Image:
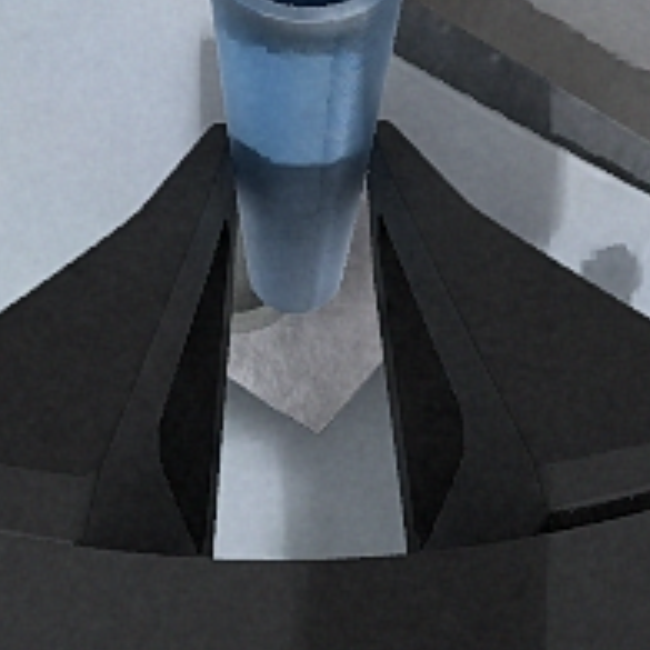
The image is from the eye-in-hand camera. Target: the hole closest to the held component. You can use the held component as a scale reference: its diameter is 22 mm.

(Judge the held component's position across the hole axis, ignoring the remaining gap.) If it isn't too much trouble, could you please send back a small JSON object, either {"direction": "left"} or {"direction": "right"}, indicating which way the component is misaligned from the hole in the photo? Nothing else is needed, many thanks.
{"direction": "right"}

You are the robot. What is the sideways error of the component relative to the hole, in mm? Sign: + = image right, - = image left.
+14.0 mm

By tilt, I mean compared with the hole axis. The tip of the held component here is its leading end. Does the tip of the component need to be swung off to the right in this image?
No.

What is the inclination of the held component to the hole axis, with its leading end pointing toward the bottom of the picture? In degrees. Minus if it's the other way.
27

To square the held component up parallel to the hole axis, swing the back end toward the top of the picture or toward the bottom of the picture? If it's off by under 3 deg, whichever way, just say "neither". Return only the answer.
Down

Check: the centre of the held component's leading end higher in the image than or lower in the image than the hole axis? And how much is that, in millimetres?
0.8 mm higher
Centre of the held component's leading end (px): (295, 270)
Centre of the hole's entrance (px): (235, 269)
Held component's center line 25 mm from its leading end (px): (297, 235)
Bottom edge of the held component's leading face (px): (295, 314)

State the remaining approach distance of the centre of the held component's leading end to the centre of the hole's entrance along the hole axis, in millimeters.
Can't tell exactly from nearly end-on: roughly 0 to 12 mm. A look from the side would help.
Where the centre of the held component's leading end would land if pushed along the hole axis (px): (293, 266)
